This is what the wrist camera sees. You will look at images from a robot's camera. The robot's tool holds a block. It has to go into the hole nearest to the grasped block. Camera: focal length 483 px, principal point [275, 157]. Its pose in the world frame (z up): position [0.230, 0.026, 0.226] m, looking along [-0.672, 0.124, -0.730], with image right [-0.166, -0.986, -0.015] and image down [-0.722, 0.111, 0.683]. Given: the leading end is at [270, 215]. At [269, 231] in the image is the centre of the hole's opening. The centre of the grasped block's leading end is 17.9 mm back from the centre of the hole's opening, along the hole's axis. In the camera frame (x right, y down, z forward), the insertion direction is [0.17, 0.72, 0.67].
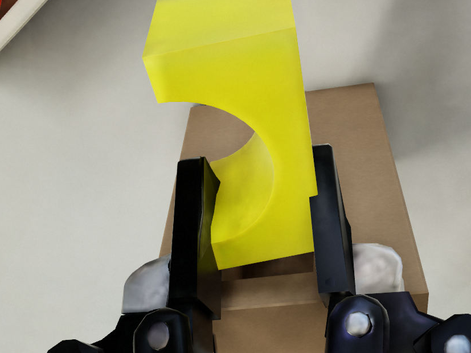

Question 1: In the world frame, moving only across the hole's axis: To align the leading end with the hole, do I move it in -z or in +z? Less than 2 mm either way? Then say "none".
-z
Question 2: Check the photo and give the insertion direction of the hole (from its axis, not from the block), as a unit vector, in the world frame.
[-1.00, 0.00, 0.00]
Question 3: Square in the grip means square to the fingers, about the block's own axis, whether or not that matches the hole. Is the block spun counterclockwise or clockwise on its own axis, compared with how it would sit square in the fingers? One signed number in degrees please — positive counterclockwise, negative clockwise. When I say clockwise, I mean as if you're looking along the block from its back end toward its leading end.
6
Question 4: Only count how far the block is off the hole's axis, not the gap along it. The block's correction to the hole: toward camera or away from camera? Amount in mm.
Away from camera, 9.1 mm.
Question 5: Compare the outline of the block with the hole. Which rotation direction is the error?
Counterclockwise
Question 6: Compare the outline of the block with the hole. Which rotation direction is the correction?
Clockwise
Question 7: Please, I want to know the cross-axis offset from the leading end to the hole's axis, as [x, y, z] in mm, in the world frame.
[0.0, 3.7, -8.5]
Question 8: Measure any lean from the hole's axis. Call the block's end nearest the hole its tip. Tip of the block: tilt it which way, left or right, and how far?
2° to the right
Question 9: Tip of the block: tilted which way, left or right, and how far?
2° to the left
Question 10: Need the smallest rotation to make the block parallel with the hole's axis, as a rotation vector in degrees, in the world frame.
[0, -5, 1]
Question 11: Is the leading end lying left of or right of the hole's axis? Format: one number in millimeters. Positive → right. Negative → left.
1.7
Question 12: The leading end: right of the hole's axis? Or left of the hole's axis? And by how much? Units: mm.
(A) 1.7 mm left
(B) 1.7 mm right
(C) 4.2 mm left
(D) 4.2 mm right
B
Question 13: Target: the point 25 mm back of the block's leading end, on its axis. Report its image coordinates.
[255, 146]
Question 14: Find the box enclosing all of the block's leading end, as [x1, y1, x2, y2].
[218, 170, 324, 270]
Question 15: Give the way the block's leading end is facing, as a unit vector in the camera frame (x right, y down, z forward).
[0.15, 0.78, 0.61]
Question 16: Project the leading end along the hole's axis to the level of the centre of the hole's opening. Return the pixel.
[280, 252]
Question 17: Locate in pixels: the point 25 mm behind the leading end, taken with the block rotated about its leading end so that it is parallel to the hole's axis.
[253, 151]
